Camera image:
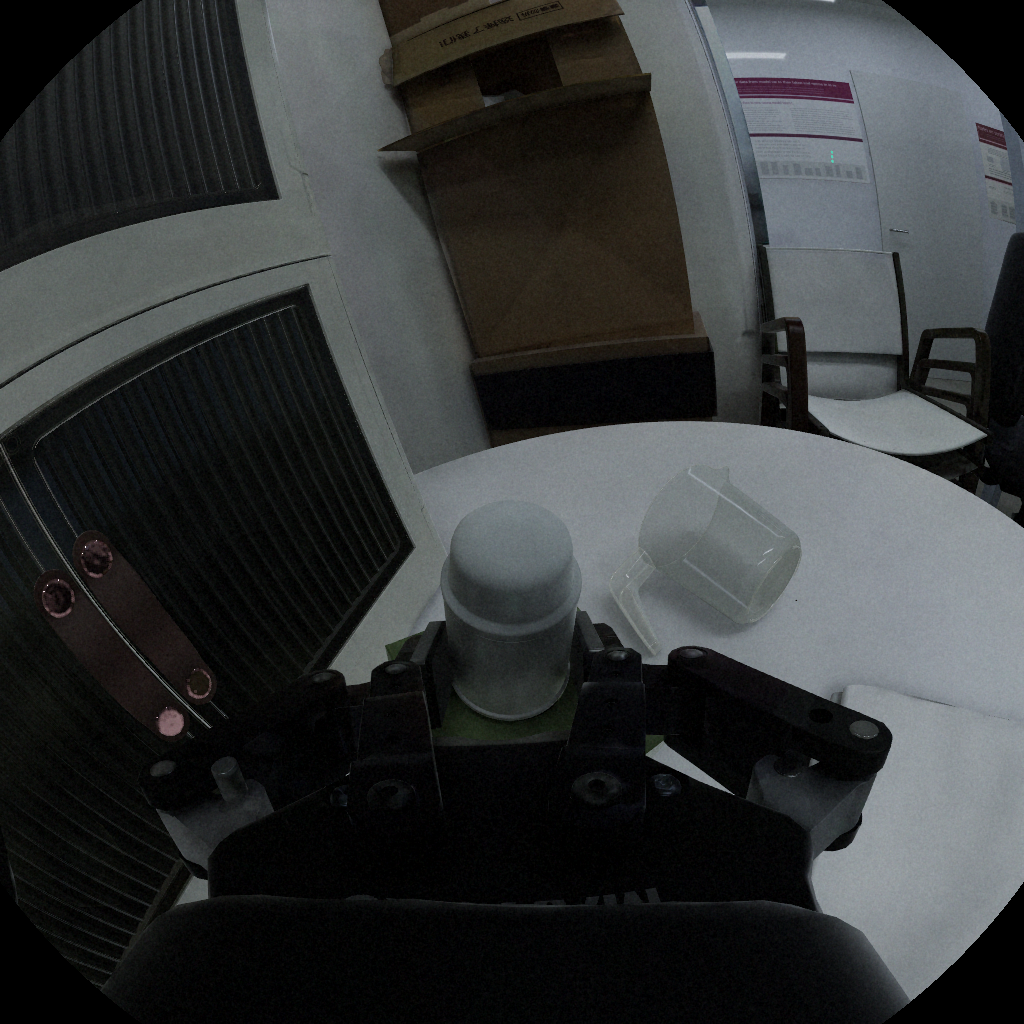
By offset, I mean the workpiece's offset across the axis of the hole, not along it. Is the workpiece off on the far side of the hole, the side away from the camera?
No
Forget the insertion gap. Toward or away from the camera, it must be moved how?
Away from the camera
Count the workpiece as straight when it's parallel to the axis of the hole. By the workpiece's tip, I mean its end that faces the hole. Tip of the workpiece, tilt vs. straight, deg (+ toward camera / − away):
-5.9°
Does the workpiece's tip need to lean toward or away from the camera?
It needs to lean toward the camera.
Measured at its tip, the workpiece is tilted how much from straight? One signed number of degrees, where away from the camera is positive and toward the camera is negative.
+5.9°
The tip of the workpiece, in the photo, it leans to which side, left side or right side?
right
